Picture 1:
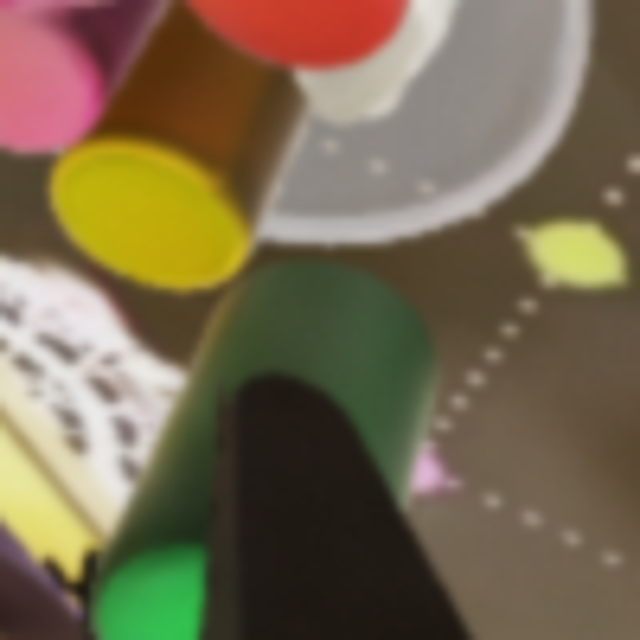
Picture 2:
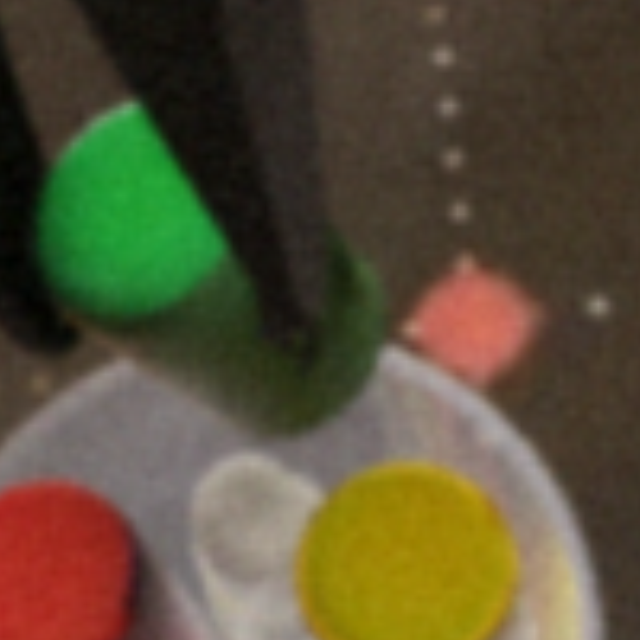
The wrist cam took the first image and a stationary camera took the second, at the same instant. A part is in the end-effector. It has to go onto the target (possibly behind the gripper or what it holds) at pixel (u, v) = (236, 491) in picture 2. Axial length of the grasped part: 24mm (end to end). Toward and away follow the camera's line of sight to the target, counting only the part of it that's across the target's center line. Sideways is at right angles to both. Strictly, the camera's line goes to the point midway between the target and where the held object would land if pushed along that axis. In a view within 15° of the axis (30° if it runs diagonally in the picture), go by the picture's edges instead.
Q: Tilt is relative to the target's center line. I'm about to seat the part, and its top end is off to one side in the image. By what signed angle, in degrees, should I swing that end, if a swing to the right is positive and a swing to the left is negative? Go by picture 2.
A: 12°
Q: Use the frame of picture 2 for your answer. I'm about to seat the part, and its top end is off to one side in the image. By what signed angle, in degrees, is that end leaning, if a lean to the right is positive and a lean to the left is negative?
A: -12°
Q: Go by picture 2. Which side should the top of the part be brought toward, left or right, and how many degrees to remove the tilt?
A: Right, 12°
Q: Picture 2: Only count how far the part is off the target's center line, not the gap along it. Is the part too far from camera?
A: Yes
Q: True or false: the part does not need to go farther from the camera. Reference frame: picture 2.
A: True
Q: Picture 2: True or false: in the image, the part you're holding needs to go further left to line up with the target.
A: True
